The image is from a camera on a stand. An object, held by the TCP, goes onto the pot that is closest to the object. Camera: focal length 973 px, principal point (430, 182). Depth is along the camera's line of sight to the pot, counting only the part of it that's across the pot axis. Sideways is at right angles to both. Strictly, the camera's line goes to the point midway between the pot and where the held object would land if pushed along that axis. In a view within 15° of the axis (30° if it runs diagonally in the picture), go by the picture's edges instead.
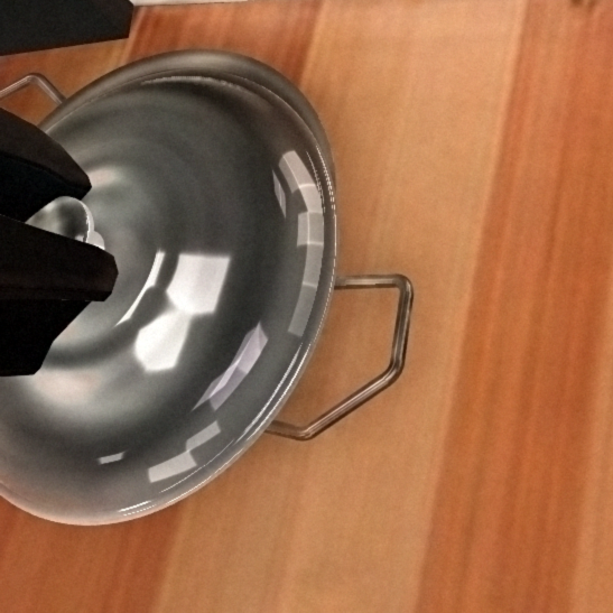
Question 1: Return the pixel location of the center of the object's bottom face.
(130, 277)

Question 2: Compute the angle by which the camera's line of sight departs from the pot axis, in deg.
43°

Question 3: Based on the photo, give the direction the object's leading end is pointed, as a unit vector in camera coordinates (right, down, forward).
[0.37, 0.39, 0.84]

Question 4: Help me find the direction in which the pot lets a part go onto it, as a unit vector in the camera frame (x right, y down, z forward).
[0.33, 0.42, 0.84]

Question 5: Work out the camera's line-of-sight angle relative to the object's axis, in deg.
43°

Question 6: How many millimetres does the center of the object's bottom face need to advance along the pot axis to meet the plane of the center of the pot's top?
12.8 mm

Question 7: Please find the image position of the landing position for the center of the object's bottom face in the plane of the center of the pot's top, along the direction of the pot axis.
(166, 299)

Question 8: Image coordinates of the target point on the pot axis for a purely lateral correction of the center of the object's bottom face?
(98, 209)

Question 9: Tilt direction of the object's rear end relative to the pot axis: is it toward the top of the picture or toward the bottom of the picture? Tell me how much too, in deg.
Down, 3°

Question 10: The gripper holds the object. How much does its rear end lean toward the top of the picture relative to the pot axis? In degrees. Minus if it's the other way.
-3

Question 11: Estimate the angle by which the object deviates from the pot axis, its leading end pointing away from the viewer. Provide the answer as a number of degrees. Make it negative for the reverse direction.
-1

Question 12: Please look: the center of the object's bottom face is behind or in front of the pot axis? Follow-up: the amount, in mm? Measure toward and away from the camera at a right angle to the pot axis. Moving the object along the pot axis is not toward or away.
In front, 17.5 mm

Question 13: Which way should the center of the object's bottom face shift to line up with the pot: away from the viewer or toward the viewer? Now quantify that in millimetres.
Away, 17.5 mm
